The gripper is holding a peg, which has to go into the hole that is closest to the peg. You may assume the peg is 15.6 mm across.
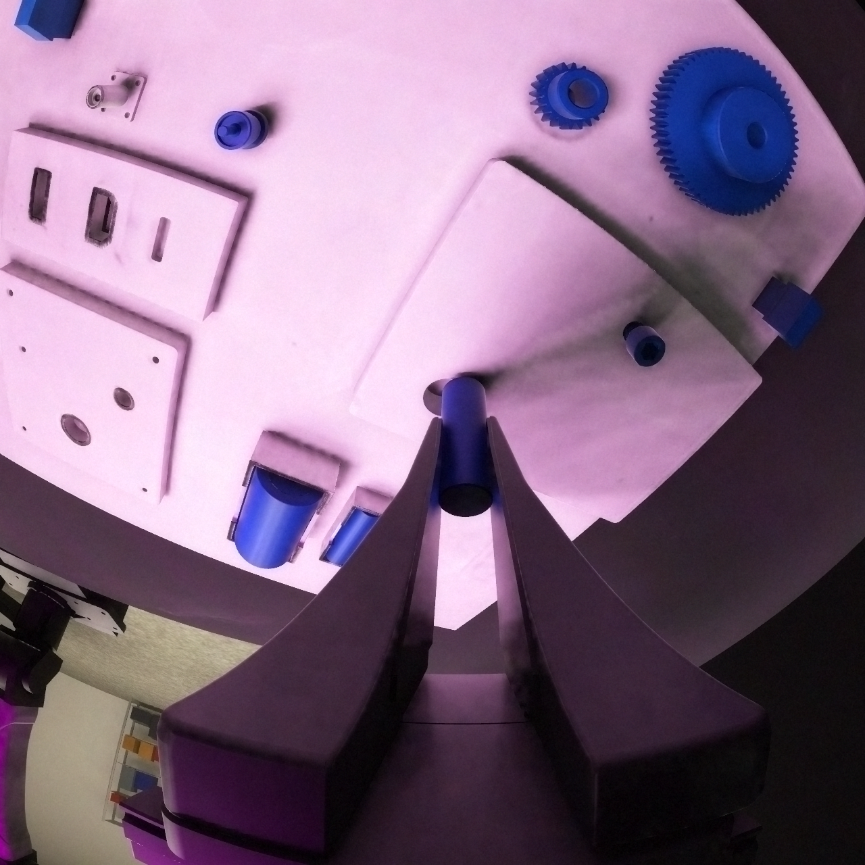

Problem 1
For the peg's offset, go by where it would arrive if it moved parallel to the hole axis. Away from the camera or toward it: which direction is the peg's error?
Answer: Toward the camera.

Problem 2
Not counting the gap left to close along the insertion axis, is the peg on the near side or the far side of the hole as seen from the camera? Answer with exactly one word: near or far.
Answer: near

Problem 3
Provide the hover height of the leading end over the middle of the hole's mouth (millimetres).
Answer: 3 mm

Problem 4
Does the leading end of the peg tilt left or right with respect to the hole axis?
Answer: Right

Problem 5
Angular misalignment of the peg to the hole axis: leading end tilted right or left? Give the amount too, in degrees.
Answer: Right, 3.4°

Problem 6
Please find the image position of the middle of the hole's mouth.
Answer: (446, 398)

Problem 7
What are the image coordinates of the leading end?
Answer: (463, 393)

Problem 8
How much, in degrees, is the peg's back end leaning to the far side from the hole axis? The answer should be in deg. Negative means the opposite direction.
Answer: +4.4

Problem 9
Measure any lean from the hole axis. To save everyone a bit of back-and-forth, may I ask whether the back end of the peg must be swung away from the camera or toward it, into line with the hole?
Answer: Toward

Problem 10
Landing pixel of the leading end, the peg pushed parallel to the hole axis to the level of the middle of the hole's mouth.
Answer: (463, 389)

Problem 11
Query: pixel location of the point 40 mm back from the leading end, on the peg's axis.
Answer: (465, 477)

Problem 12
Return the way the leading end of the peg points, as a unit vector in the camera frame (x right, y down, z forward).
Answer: [0.04, -0.69, 0.72]
